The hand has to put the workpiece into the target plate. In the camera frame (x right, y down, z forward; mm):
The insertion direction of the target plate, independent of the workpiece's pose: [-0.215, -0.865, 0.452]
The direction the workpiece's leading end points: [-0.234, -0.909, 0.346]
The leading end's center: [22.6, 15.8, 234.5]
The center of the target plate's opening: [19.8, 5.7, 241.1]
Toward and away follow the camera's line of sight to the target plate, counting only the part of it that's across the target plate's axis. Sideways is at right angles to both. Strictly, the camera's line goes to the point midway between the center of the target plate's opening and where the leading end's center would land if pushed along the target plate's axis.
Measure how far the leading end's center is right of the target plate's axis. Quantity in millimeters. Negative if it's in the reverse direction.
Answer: 0.4
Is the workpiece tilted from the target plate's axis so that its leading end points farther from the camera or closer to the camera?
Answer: Closer
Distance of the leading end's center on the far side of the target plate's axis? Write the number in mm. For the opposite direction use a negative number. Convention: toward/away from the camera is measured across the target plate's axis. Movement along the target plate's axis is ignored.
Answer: -1.2
